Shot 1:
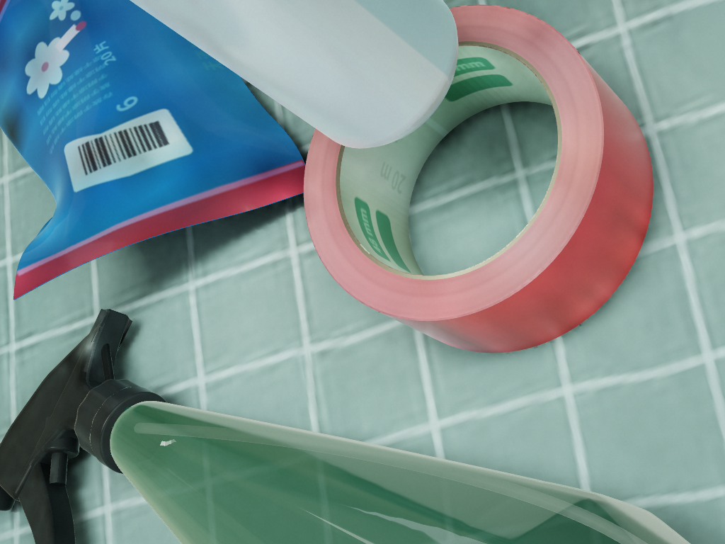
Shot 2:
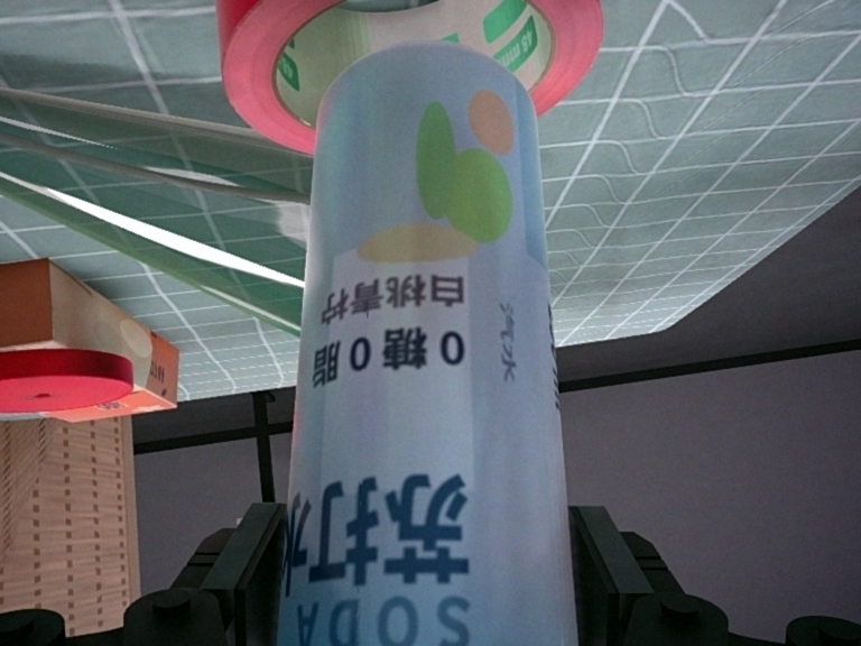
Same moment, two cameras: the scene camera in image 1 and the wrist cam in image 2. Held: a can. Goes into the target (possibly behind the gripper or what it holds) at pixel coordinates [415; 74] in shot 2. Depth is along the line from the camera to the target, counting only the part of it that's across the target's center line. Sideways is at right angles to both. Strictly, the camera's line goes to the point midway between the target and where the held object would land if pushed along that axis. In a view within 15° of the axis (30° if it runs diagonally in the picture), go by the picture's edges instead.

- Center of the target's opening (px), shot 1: (443,158)
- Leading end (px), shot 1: (400,81)
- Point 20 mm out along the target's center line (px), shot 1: (413,135)
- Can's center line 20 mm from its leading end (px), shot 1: (357,47)
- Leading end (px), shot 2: (426,104)
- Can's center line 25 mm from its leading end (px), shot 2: (427,190)
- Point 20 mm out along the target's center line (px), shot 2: (426,141)
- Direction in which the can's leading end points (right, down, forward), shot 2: [0.00, -0.90, 0.44]
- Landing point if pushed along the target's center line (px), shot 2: (415,32)
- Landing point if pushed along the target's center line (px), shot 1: (431,105)
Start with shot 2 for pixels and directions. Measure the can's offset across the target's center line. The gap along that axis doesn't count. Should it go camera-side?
No.
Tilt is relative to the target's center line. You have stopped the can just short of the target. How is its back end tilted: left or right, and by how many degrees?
Left, 7°
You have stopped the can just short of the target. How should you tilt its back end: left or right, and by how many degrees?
Right, 7°
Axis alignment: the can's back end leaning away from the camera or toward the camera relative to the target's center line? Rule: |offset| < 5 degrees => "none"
Toward
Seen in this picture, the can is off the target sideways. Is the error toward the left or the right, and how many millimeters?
Toward the right, 1.7 mm
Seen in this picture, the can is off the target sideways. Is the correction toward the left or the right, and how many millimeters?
Toward the left, 1.7 mm
